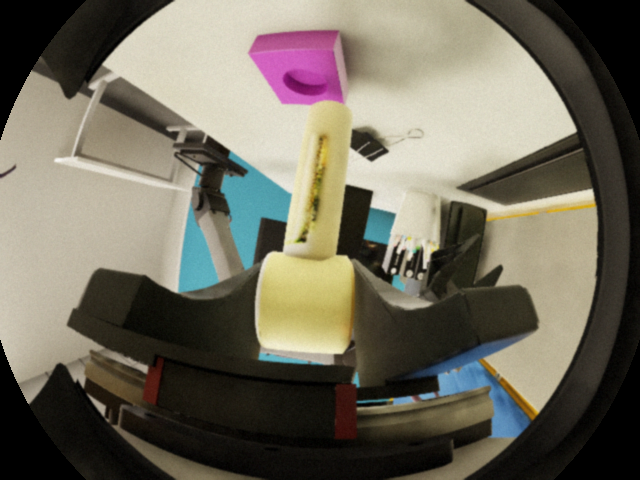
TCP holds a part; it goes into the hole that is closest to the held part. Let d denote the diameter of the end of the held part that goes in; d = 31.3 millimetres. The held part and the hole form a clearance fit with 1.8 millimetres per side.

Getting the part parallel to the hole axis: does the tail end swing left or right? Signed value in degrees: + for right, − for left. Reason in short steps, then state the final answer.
Leading end at (330, 111)
50 mm back along its center line: (323, 177)
If it were straight, that would be at (314, 178)
The difference has a component of 7.8 px right
At about 1.59 px/mm, that's 7.8 / 1.59 = 4.9 mm
Its tail end leans asin(4.9 / 50) = 6° that way, so its leading end points left
Final answer: -6

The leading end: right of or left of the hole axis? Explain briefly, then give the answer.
Leading end at (330, 111), hole at (305, 83)
Gap along the axis ≈ 24.1 mm
Pushed straight in, it lands at (336, 85)
Its miss has a component of 30.8 px right
Scale that way ≈ 1.36 px/mm
Offset = 30.8 / 1.36 = 22.6 mm
Final answer: right

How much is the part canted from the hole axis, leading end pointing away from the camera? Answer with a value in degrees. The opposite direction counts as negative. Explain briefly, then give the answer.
If it were straight, the part would be seen about 60° from end-on
It's seen about 55° from end-on
Its tail end leans 60 - 55 = 5° towards the camera, so its leading end points away from the camera
Final answer: 5

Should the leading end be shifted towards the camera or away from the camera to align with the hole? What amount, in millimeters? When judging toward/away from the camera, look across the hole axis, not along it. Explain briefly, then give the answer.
Leading end at (330, 111), hole at (305, 83)
Gap along the axis ≈ 24.1 mm
Pushed straight in, it lands at (336, 85)
Its miss has a component of 5.6 px towards the camera
Scale that way ≈ 0.74 px/mm
Offset = 5.6 / 0.74 = 7.6 mm
Final answer: away, 7.6 mm
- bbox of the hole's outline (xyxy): [282, 69, 328, 95]
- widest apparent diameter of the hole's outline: 46 px
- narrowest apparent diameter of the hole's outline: 25 px
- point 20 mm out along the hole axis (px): (298, 104)
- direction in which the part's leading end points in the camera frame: [0.10, -0.99, 0.05]
